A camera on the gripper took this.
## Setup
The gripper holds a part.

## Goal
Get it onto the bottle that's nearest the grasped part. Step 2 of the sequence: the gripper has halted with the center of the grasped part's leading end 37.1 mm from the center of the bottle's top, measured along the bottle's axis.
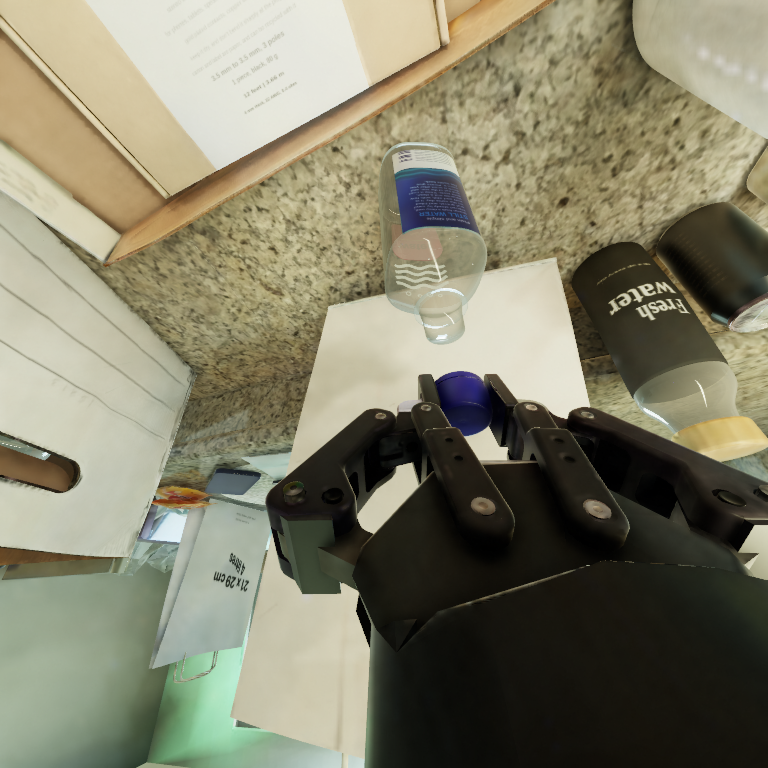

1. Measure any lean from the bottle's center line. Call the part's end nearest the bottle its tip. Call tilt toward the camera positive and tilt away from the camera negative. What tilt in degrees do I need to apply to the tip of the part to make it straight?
+12°

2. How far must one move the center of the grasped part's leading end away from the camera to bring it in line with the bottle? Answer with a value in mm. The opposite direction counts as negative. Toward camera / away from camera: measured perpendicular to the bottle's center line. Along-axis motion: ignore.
-3.7

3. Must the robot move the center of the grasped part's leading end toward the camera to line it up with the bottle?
Yes

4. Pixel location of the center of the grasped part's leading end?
[457, 389]

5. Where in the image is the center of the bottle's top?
[445, 332]

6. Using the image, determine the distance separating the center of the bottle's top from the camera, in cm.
19.0 cm

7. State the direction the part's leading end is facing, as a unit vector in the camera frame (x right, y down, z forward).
[0.02, -0.72, 0.69]

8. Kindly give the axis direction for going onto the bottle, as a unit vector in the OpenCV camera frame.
[-0.05, -0.85, 0.53]

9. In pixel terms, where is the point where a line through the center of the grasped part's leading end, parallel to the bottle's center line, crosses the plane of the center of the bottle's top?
[446, 336]

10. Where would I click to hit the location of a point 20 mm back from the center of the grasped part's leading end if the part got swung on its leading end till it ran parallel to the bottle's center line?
[464, 423]

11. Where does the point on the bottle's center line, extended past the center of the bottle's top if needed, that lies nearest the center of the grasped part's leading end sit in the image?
[456, 385]
